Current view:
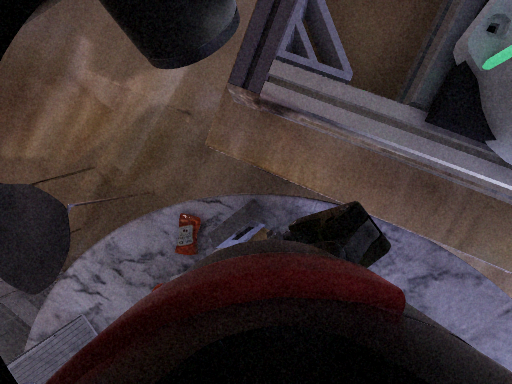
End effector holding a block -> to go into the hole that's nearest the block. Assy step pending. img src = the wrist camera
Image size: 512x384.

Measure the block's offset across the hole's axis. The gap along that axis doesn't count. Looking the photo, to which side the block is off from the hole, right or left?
Right

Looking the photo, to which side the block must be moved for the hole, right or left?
Left

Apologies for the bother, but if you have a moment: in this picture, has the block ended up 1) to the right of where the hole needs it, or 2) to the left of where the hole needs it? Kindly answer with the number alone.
1

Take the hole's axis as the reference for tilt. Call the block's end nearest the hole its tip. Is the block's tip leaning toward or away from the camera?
It's leaning away from the camera.
